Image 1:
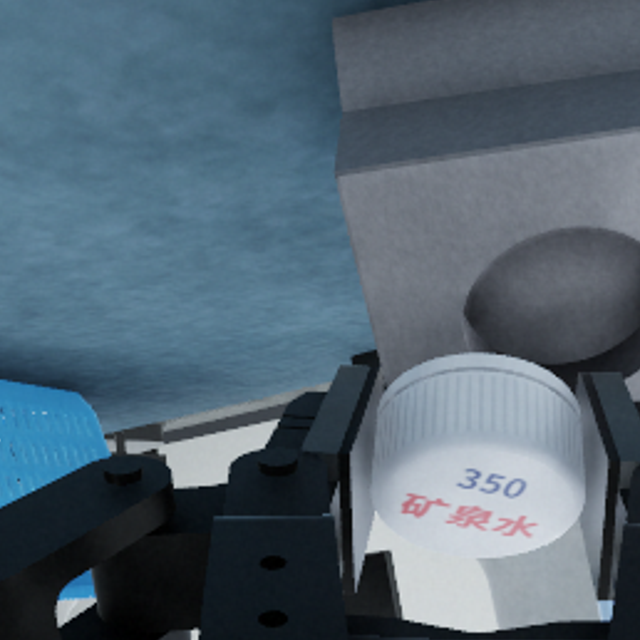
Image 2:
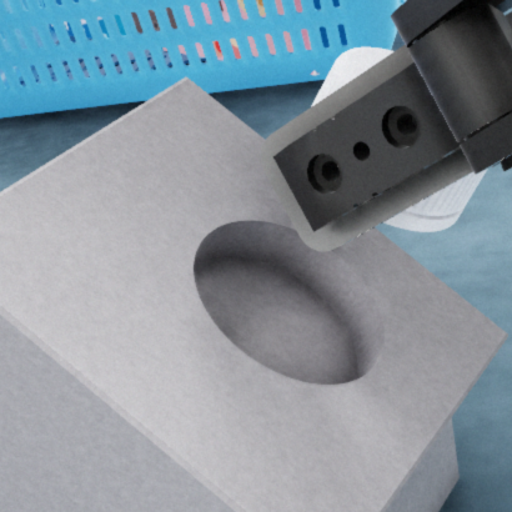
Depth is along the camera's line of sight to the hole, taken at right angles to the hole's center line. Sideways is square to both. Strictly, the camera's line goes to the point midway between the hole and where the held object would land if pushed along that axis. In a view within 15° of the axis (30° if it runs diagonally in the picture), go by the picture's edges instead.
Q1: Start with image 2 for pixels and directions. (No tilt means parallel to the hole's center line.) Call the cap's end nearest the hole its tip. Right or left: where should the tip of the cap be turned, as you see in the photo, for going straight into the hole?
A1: left
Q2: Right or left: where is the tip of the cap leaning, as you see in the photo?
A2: right
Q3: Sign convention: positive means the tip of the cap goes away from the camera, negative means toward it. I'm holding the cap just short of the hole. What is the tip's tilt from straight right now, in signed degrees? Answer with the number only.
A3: -6
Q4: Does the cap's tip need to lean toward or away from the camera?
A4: It needs to lean away from the camera.
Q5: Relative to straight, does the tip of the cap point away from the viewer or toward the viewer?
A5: toward
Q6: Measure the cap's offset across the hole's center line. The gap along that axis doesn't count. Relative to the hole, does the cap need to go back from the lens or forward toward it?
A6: Forward toward the lens, 18.5 mm.
